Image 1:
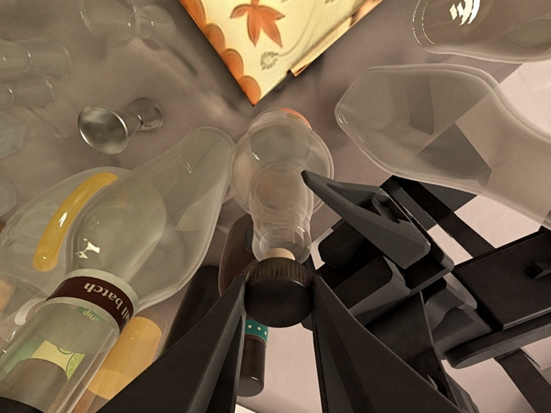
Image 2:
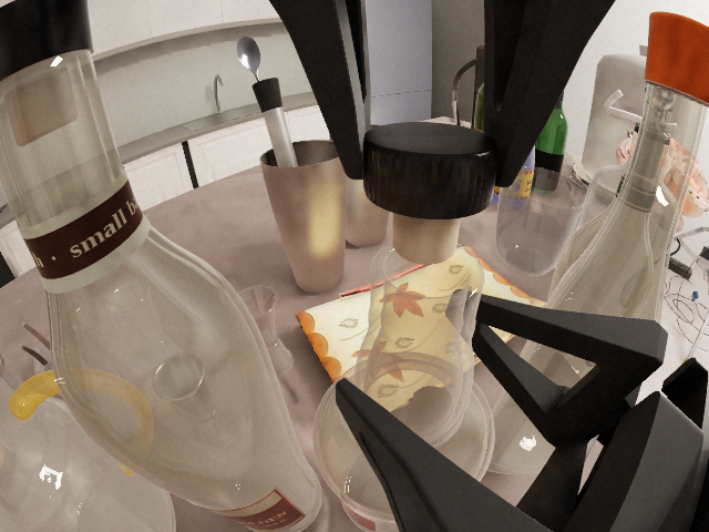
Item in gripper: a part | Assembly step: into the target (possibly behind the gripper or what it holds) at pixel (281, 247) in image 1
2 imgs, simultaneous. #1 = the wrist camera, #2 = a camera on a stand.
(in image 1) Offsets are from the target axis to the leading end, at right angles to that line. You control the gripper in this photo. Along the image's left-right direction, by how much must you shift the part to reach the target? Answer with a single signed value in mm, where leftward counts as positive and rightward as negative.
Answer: -1.6 mm
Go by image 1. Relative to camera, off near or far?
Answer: Far
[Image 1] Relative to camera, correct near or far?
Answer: Near
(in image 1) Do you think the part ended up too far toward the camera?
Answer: No
